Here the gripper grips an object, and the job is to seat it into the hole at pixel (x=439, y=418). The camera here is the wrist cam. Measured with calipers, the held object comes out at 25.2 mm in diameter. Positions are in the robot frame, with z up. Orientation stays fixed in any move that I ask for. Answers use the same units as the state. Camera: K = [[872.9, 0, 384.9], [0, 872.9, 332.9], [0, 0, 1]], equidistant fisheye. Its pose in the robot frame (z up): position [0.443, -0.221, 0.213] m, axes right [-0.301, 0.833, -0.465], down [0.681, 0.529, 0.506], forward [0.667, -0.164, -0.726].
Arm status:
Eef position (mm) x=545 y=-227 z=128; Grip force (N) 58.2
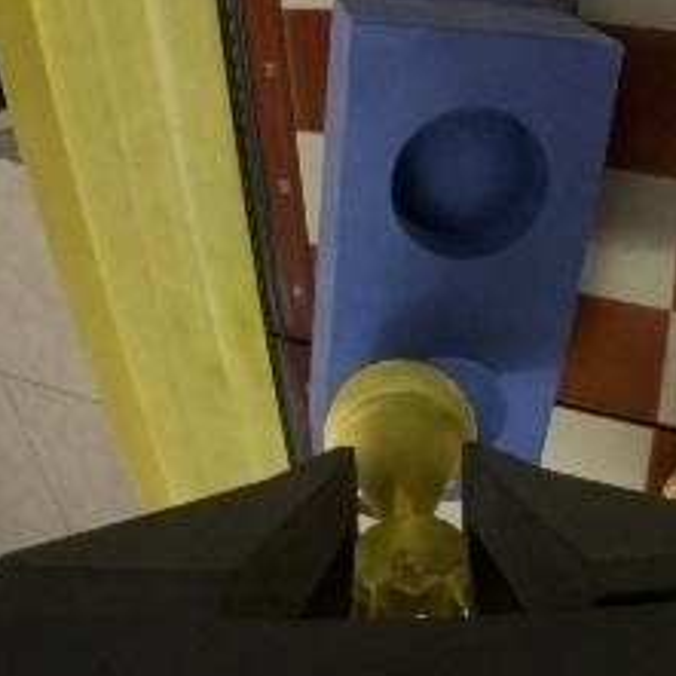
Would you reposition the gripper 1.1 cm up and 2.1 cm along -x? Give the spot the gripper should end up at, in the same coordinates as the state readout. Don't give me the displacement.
x=524 y=-227 z=139
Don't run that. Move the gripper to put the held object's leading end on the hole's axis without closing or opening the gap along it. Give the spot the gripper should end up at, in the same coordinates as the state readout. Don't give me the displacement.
x=555 y=-213 z=123
